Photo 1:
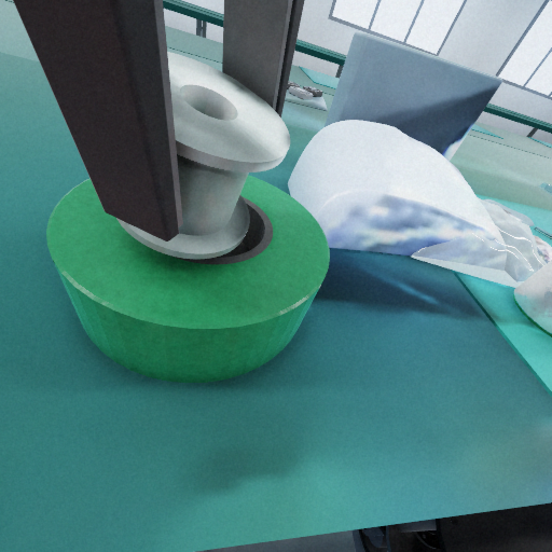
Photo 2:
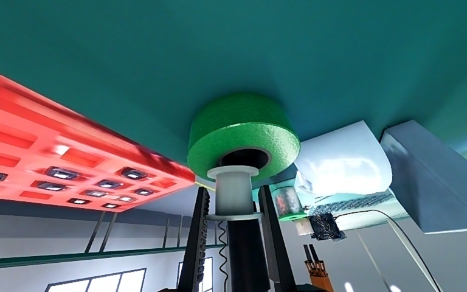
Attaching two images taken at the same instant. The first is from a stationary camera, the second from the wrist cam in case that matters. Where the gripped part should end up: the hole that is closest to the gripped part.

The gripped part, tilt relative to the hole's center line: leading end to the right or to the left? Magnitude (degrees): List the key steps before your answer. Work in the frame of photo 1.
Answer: Leading end at (186, 207)
30 mm back along its center line: (202, 134)
If it were straight, that would be at (187, 122)
The difference has a component of 16.4 px to the right
At about 3.47 px/mm, that's 16.4 / 3.47 = 4.7 mm
Its back end leans asin(4.7 / 30) = 9° that way, so its leading end points to the left
Final answer: 9° left

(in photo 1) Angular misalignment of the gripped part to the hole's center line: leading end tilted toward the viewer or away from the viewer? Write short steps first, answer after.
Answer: If it were straight, the gripped part would be seen about 58° from end-on
It's seen about 48° from end-on
Its back end leans 58 - 48 = 10° toward the viewer, so its leading end points away from the viewer
Final answer: away

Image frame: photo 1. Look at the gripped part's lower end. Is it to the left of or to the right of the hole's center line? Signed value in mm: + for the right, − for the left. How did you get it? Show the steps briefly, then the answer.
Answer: Leading end at (186, 207), hole at (209, 219)
Gap along the axis ≈ 10.6 mm
Pushed straight in, it lands at (186, 229)
Its miss has a component of 22.5 px to the left
Scale that way ≈ 2.43 px/mm
Offset = 22.5 / 2.43 = 9.3 mm
Final answer: -9.3

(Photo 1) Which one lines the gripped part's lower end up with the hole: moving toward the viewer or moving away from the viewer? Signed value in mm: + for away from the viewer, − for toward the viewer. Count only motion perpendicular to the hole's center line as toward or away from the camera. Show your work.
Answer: Photo 1: leading end at (186, 207), hole at (209, 219)
Photo 2: leading end at (233, 172), hole at (244, 163)
Let g be the gap along the axis, d the offset away from photo 1's camera, and s the offset to the right in photo 1
s ≈ -9.3 mm
In photo 1 it looks 3.4 mm out along the axis: 0.83 g + 0.56 d + 0.03 s = 3.4
In photo 2 it looks -12.4 mm across the axis (right is positive): 0.9 d + 0.44 s = -12.4
Solving: g = 10.7 mm, d = -9.2 mm
Final answer: 9.2
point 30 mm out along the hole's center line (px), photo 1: (214, 151)
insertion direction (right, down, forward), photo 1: [-0.24, 0.69, 0.68]
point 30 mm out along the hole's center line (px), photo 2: (248, 191)
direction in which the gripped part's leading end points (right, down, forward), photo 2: [-0.04, -0.91, 0.40]
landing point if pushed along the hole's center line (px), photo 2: (232, 163)
